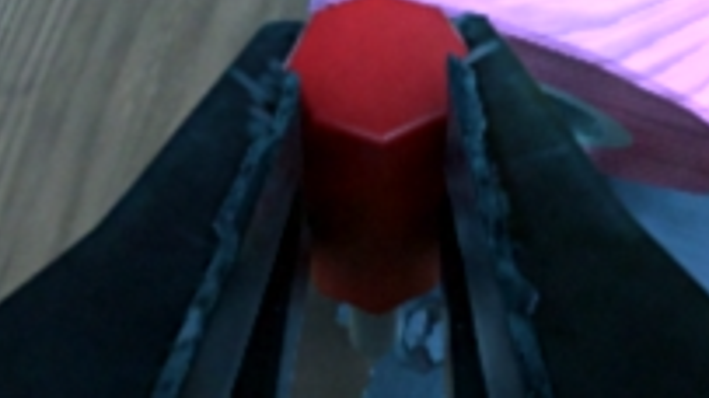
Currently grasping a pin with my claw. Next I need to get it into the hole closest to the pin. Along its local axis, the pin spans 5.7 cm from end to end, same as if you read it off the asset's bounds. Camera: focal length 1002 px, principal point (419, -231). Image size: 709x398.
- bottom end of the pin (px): (373, 353)
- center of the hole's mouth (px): (423, 332)
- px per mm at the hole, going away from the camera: 7.0
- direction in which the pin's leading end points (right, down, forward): [-0.04, 0.79, 0.61]
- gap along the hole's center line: 13.9 mm
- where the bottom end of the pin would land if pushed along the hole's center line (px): (421, 370)
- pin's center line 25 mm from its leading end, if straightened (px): (264, 314)
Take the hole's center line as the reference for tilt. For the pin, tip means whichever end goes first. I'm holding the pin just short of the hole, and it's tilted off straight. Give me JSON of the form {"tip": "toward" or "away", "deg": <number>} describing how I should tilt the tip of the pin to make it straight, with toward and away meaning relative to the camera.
{"tip": "toward", "deg": 20}
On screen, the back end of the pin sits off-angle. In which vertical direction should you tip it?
Down
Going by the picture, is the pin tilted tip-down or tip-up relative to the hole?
tip-down
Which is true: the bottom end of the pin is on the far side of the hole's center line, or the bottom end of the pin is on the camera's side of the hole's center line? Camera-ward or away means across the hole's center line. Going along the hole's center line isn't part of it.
camera's side
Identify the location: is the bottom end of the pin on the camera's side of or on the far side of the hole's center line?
camera's side
